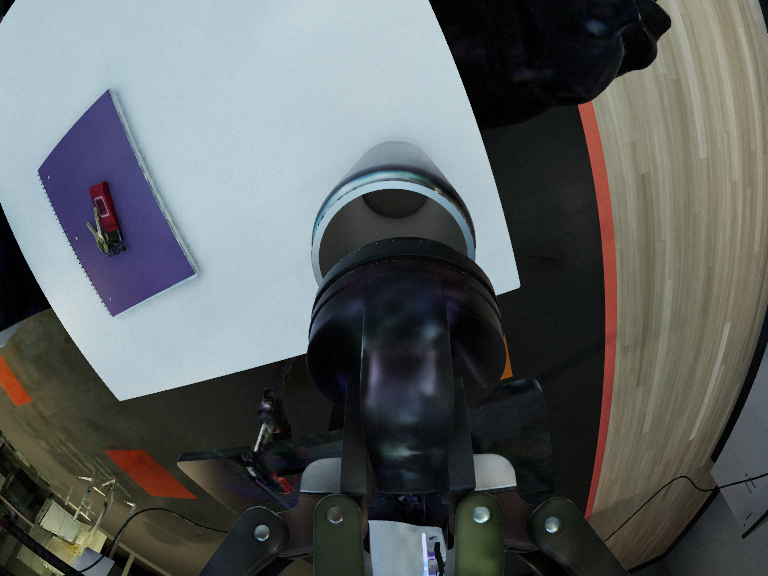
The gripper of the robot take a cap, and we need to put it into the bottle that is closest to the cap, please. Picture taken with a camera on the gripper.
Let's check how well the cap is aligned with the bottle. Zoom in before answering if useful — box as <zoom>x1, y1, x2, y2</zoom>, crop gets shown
<zoom>150, 80, 580, 510</zoom>
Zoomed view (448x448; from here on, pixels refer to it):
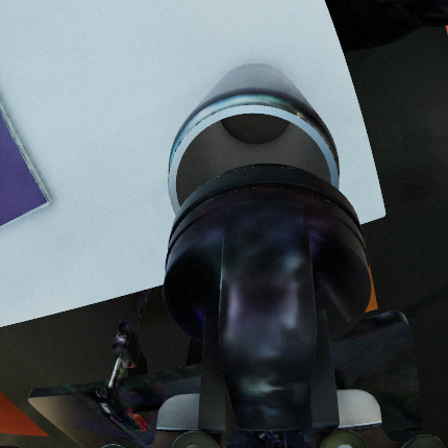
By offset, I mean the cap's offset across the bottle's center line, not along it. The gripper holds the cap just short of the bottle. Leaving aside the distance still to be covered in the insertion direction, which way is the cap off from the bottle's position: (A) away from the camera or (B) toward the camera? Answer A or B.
A
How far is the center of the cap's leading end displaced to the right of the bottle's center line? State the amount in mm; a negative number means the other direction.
5.3
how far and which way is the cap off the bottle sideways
5.3 mm right
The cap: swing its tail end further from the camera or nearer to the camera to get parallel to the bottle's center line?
nearer
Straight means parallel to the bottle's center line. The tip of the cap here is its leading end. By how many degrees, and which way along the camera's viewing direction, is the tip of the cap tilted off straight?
11° toward the camera
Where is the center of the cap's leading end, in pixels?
[266, 234]
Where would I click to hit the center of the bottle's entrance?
[253, 190]
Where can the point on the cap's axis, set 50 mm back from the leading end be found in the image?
[267, 337]
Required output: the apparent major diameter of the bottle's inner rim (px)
155 px
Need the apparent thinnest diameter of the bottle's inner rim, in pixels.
142 px
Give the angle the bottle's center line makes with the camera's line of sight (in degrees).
23 degrees
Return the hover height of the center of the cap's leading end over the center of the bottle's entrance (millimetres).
17.3 mm
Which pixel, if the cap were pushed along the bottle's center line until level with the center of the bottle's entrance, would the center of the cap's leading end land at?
[265, 215]
